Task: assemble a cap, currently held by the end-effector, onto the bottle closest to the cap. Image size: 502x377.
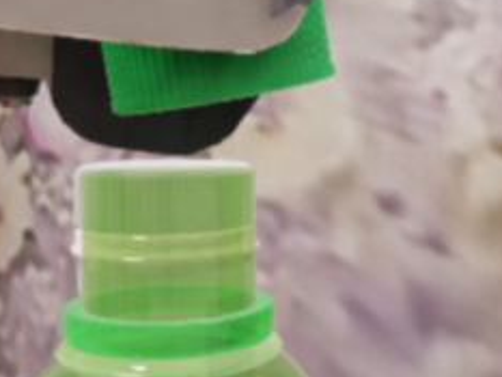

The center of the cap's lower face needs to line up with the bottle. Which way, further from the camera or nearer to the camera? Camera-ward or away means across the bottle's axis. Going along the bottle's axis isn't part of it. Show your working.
Bottom at [226, 94], bottle at [170, 301]
Gap along the axis ≈ 30.4 mm
Pushed straight on, it lands at [227, 309]
Its miss has a component of 9.3 px nearer to the camera
Scale that way ≈ 1.45 px/mm
Offset = 9.3 / 1.45 = 6.4 mm
Final answer: further
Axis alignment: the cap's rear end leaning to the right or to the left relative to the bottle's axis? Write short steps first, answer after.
Bottom at [226, 94]
10 mm back along its center line: [213, 23]
If it were straight, that would be at [225, 23]
The difference has a component of 12.5 px to the left
At about 7.2 px/mm, that's 12.5 / 7.2 = 1.7 mm
Its rear end leans asin(1.7 / 10) = 10° that way, so its bottom points to the right
Final answer: left
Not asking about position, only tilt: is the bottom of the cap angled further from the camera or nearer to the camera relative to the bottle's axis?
further
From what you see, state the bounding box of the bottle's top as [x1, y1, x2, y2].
[63, 282, 274, 325]
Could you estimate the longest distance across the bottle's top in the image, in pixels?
211
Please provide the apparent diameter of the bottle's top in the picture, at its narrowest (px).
43
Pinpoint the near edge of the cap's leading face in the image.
[231, 99]
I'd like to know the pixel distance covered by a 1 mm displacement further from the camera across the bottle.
1.4
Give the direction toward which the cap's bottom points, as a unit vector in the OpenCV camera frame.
[0.17, 0.98, 0.12]
